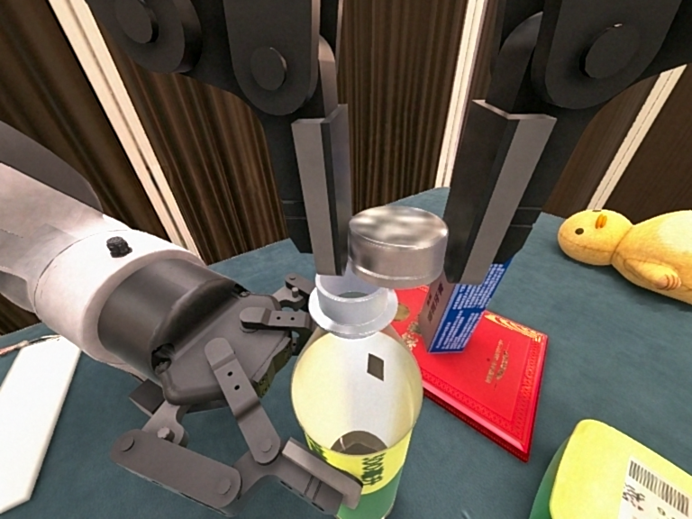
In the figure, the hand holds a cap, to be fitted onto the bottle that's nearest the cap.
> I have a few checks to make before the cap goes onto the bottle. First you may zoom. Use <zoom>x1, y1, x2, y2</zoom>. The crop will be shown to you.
<zoom>250, 130, 530, 410</zoom>
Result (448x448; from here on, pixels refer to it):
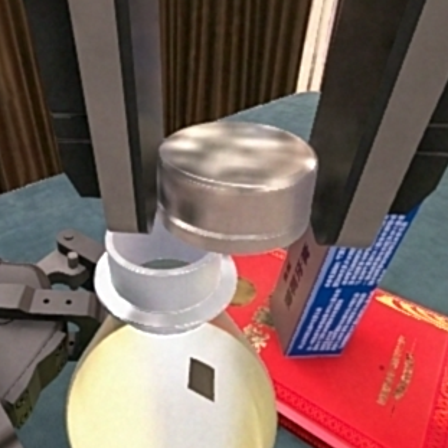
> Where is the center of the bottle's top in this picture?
(163, 232)
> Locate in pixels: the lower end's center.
(230, 208)
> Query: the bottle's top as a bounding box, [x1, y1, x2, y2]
[104, 200, 223, 274]
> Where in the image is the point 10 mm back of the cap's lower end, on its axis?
(234, 160)
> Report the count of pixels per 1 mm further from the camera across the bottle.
3.0
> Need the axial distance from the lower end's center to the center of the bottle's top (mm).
8.7 mm
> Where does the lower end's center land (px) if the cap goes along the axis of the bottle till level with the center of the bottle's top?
(227, 243)
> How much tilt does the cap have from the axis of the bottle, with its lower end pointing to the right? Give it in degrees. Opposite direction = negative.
0
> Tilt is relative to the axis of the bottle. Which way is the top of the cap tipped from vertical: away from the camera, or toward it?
away
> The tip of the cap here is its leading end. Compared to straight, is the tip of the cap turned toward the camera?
Yes
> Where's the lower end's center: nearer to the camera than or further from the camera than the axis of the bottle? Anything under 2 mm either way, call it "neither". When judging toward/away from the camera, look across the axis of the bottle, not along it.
Nearer
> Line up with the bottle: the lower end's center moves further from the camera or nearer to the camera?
Further
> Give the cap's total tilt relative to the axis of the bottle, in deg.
2°
